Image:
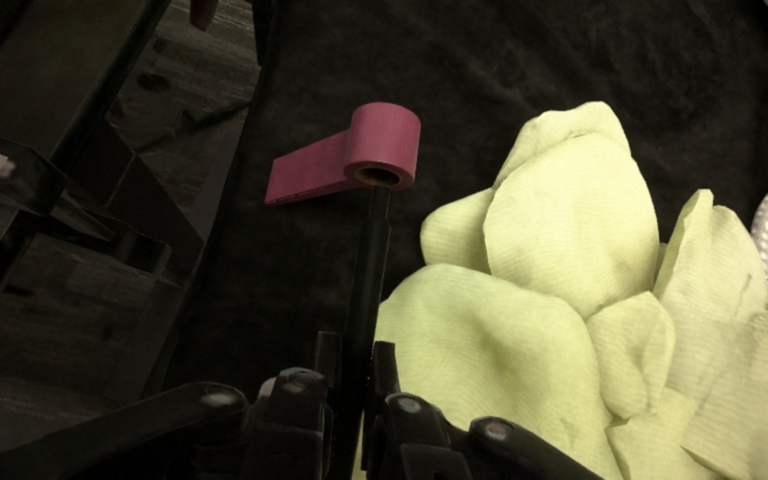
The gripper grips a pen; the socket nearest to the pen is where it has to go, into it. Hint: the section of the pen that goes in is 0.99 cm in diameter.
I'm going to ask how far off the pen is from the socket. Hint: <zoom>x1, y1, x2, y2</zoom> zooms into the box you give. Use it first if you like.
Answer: <zoom>310, 140, 460, 290</zoom>
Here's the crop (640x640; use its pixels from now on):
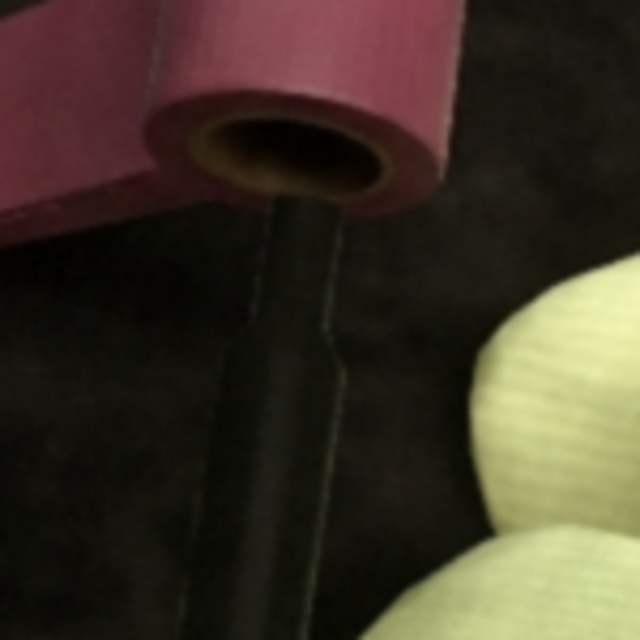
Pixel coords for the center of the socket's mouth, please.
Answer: [291, 159]
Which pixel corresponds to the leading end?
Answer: [307, 205]
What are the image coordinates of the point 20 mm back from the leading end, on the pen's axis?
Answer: [269, 450]
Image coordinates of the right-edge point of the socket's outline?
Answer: [382, 173]
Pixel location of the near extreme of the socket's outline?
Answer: [296, 120]
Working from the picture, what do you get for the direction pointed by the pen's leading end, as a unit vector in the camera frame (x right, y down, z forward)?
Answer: [0.15, -0.98, 0.14]
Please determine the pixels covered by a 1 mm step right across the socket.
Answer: 12.3
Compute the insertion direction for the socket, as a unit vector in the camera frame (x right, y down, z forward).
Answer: [0.13, -0.95, 0.28]
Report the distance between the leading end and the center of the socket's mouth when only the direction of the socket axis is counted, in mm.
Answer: 5
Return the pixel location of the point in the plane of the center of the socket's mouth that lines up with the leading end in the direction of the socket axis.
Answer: [314, 153]
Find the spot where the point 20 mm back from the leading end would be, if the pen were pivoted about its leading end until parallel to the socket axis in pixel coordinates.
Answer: [272, 443]
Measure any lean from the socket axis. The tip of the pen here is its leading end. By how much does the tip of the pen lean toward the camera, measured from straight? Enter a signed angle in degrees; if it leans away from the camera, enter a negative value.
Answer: 8°
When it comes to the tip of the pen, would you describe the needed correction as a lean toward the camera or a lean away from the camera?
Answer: Away
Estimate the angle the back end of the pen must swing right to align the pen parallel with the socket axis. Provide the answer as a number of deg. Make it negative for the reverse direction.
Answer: 0
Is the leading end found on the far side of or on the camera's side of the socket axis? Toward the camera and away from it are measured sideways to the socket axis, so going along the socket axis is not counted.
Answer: camera's side
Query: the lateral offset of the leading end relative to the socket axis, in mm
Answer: 3
